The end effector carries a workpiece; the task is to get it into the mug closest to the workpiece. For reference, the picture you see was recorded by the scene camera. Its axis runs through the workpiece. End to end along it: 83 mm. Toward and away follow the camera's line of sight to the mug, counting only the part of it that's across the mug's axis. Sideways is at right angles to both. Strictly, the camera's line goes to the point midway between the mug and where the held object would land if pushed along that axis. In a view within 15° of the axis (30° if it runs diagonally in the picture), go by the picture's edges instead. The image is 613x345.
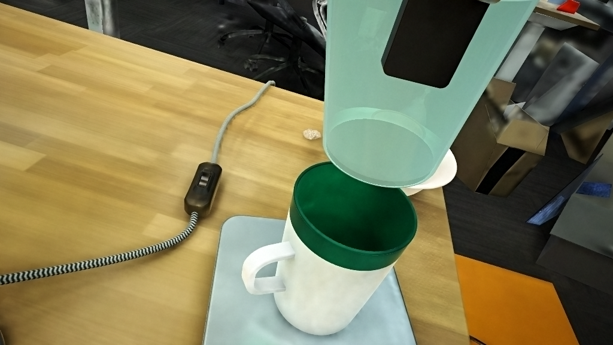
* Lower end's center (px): (379, 151)
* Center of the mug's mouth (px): (356, 201)
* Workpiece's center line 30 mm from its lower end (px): (393, 98)
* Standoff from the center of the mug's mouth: 37.3 mm
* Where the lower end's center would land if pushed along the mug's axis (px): (356, 201)
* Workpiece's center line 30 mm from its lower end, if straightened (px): (401, 99)
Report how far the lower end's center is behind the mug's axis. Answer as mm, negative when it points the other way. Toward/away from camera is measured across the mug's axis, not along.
-0.6
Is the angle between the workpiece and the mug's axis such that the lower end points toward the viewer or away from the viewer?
Away
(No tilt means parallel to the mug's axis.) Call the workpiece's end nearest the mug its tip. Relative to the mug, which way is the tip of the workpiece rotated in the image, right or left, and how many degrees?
Right, 7 degrees
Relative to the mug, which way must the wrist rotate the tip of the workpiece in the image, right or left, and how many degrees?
Left, 7 degrees
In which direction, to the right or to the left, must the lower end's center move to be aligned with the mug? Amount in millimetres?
Left, 0.2 mm
